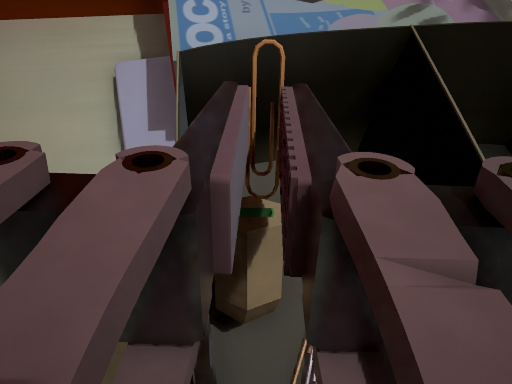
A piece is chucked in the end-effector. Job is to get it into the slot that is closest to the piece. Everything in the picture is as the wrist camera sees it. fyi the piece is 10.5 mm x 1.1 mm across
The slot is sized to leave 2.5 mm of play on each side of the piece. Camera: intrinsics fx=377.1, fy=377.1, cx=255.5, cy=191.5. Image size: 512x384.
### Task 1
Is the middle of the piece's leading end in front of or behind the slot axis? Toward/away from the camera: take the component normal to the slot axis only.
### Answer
In front
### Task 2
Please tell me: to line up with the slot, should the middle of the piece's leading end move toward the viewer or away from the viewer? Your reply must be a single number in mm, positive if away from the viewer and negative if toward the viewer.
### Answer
3.0
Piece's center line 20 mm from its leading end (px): (263, 137)
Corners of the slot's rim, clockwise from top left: (226, 207), (272, 208), (272, 216), (224, 215)
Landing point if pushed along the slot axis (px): (261, 216)
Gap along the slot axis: 6.3 mm
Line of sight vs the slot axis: 63°
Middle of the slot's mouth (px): (248, 212)
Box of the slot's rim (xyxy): [224, 207, 272, 216]
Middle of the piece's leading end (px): (261, 198)
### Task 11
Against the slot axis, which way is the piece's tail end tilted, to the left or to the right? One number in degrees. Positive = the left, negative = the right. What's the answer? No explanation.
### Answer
-1
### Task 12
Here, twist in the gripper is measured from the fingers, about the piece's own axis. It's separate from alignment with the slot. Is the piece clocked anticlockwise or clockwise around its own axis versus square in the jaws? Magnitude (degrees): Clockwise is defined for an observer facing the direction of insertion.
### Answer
0°
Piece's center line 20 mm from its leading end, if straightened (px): (262, 137)
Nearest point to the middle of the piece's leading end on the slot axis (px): (249, 194)
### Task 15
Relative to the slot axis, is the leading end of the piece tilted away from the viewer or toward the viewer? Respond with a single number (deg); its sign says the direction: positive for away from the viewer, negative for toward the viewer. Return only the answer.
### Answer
0
